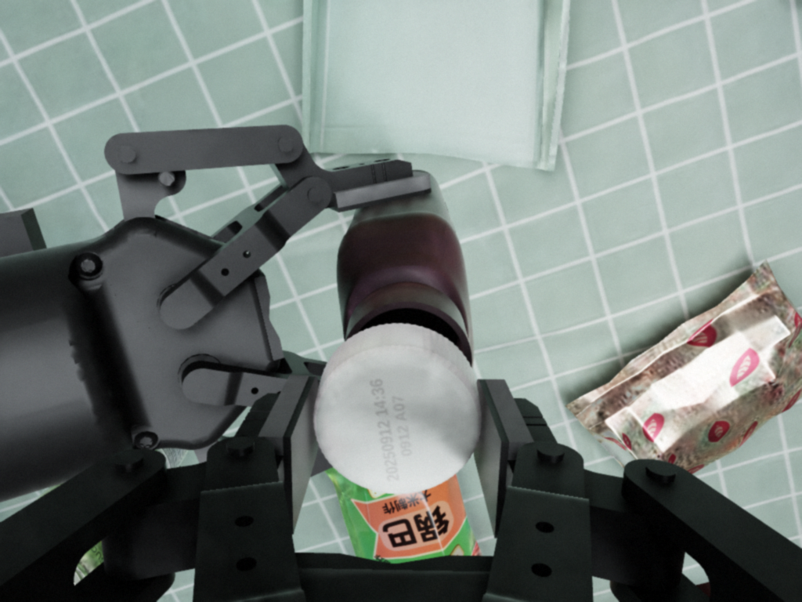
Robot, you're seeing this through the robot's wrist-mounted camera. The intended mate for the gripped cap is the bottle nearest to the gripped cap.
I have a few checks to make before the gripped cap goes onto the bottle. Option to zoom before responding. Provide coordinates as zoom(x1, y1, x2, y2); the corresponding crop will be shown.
zoom(230, 220, 490, 480)
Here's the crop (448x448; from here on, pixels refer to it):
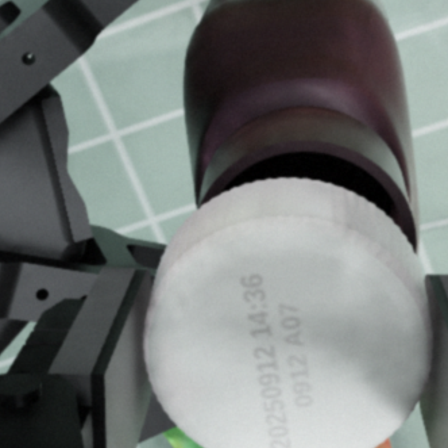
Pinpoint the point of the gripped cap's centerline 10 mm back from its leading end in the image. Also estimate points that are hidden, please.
(288, 335)
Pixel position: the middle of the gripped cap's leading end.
(289, 301)
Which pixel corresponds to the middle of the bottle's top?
(303, 246)
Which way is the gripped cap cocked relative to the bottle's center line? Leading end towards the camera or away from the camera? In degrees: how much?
2° towards
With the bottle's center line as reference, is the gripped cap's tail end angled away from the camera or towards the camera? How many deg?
2° away
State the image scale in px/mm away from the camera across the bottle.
5.9
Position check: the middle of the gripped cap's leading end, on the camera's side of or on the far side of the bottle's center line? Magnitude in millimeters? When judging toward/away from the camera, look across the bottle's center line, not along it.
7.6 mm to the far side
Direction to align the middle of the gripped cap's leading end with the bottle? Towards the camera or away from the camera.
towards
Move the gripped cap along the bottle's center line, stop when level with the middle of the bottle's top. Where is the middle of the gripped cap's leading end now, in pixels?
(289, 291)
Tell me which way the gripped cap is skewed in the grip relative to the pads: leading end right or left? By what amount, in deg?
1° right
